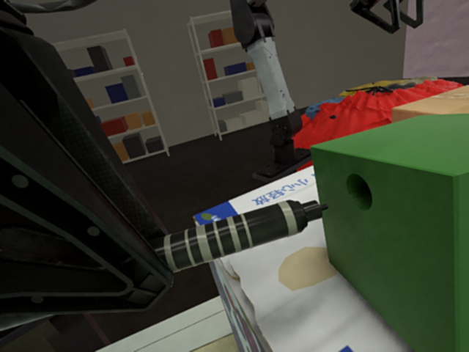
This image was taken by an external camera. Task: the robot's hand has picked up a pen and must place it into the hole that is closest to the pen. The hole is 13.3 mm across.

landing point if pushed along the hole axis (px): [351, 198]
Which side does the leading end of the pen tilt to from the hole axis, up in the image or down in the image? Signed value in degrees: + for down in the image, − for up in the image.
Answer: 0
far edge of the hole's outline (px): [348, 195]
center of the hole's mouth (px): [358, 192]
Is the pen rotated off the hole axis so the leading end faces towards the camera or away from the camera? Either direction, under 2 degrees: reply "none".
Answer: none
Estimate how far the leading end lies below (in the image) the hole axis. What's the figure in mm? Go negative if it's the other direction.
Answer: +2
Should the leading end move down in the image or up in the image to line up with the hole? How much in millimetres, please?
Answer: up, 2 mm
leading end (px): [328, 205]
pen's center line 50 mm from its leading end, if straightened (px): [195, 246]
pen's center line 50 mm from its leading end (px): [195, 246]
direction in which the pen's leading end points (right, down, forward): [0.96, -0.27, 0.09]
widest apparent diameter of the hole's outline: 39 px
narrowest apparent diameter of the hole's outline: 21 px
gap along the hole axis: 9 mm
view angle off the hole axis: 59 degrees
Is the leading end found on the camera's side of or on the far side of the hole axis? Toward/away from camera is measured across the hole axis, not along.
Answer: far side
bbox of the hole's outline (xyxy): [346, 173, 372, 210]
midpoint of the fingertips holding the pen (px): [160, 267]
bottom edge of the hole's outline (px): [366, 210]
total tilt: 0 degrees
